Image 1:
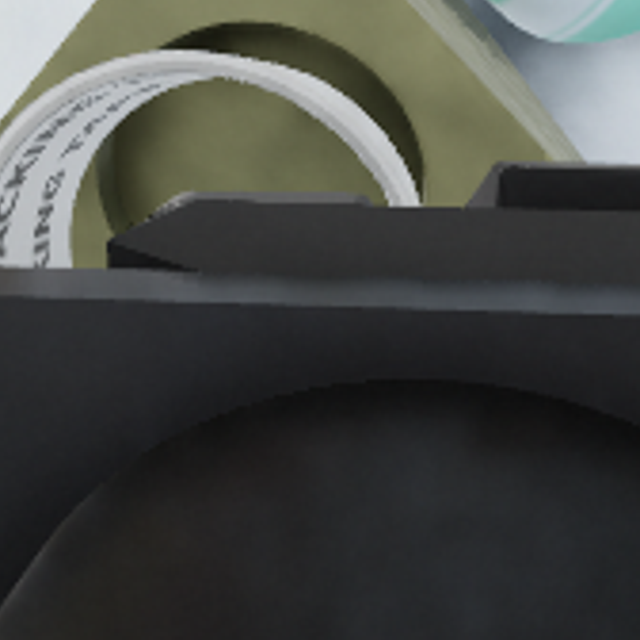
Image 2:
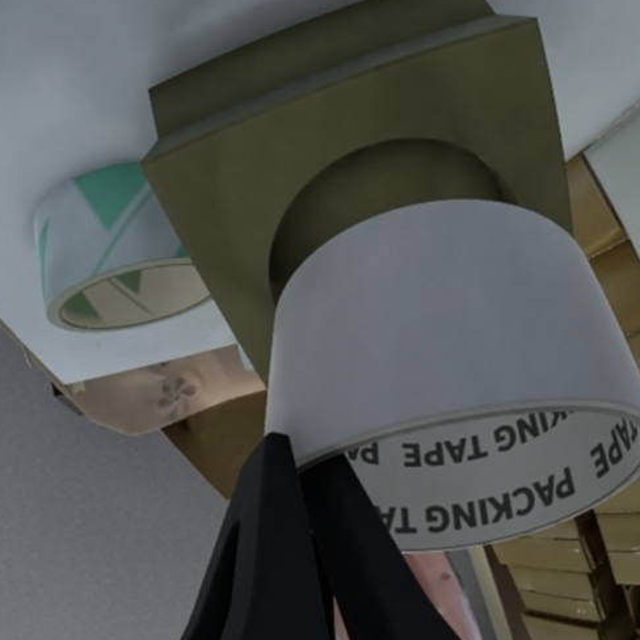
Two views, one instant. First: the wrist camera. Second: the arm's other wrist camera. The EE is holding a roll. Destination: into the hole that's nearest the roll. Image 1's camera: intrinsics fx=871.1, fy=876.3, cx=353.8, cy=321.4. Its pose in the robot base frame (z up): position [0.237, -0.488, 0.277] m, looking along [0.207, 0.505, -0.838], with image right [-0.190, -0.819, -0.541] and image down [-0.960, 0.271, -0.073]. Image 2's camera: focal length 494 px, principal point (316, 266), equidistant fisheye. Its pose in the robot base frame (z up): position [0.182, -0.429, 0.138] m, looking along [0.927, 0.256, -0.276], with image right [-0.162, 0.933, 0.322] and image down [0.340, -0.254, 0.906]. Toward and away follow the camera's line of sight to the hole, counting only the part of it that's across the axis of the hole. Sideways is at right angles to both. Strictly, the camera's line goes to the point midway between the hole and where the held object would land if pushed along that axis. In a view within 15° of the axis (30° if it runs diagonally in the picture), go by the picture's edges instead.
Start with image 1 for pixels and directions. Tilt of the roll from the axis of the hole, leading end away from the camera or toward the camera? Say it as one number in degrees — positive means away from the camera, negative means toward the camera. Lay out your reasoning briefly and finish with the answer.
Leading end at (239, 254)
10 mm back along its center line: (230, 263)
If it were straight, that would be at (231, 276)
The difference has a component of 10.5 px toward the camera
At about 4.12 px/mm, that's 10.5 / 4.12 = 2.5 mm
Its tail end leans asin(2.5 / 10) = 14° that way, so its leading end points away from the camera
Final answer: 14
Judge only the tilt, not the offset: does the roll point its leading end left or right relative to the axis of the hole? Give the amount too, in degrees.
Right, 6 deg
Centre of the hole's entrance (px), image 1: (260, 192)
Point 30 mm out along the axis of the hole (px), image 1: (241, 244)
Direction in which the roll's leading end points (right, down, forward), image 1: [0.05, -0.26, 0.96]
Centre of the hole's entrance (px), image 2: (404, 269)
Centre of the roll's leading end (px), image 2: (438, 331)
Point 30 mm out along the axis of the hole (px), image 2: (432, 325)
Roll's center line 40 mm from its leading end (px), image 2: (462, 477)
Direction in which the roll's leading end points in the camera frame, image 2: [0.02, -0.69, 0.73]
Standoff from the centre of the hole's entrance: 33.6 mm
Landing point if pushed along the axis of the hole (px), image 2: (405, 267)
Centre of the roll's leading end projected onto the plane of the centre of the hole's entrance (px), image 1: (260, 195)
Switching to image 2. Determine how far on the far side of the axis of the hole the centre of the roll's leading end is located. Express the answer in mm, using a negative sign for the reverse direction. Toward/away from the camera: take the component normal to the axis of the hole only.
-0.5
